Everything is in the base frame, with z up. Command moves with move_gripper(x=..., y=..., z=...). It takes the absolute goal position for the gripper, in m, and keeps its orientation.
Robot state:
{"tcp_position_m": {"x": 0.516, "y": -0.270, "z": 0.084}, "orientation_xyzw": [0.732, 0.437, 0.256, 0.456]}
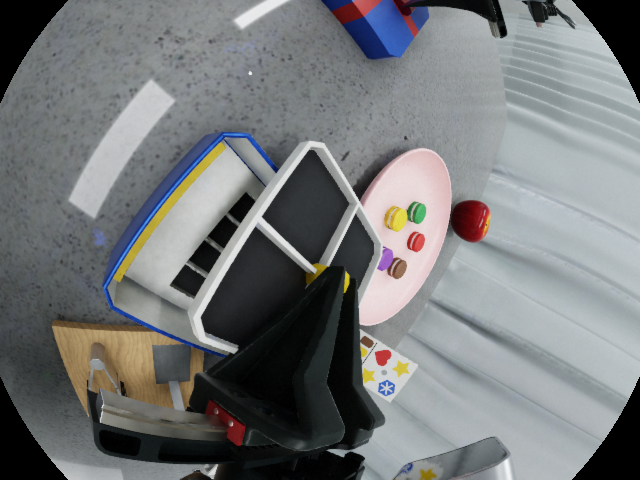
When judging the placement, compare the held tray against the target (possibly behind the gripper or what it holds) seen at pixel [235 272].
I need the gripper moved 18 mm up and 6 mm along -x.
move_gripper(x=0.510, y=-0.270, z=0.102)
